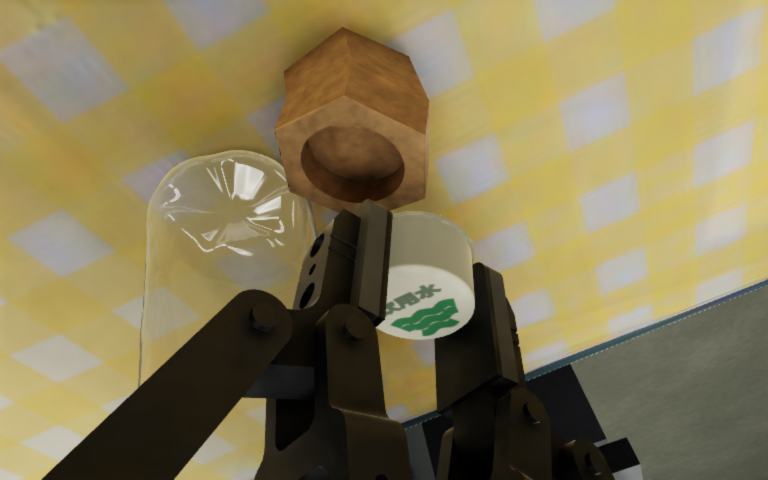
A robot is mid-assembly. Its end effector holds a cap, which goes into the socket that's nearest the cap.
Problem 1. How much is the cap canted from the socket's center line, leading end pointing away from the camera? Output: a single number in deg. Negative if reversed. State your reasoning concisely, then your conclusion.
If it were straight, the cap would be seen about 51° from end-on
It's seen about 47° from end-on
Its tail end leans 51 - 47 = 4° toward the camera, so its leading end points away from the camera
Answer: 4
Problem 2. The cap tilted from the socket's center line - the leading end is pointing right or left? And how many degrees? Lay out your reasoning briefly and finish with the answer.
Leading end at [416, 252]
10 mm back along its center line: [414, 280]
If it were straight, that would be at [412, 282]
The difference has a component of 1.4 px right
At about 3.81 px/mm, that's 1.4 / 3.81 = 0.4 mm
Its tail end leans asin(0.4 / 10) = 2° that way, so its leading end points left
Answer: Left, 2°
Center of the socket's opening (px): [352, 166]
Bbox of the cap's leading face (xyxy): [359, 210, 474, 288]
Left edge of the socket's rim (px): [300, 157]
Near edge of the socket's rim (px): [356, 125]
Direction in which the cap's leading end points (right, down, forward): [0.08, -0.72, 0.69]
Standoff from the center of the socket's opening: 31.1 mm
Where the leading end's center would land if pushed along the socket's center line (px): [424, 174]
